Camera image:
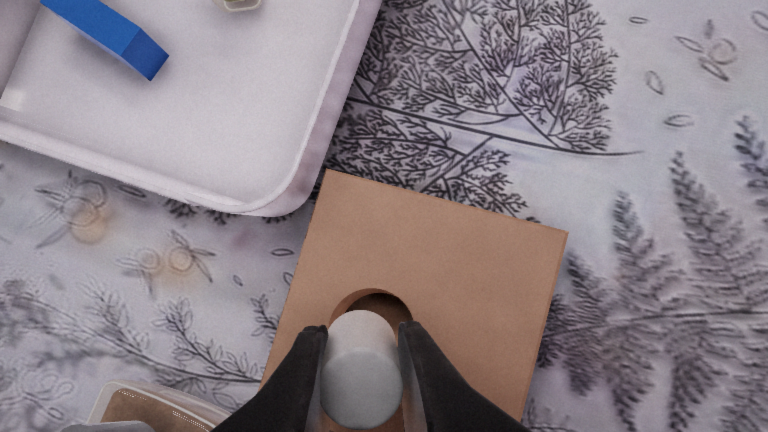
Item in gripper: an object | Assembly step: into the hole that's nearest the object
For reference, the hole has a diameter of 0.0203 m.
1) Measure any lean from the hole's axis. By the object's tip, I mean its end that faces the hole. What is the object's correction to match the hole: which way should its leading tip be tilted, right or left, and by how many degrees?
Right, 8 degrees
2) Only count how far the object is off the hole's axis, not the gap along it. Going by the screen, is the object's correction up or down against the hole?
The correction is up on the screen.
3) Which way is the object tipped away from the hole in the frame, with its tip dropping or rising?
rising
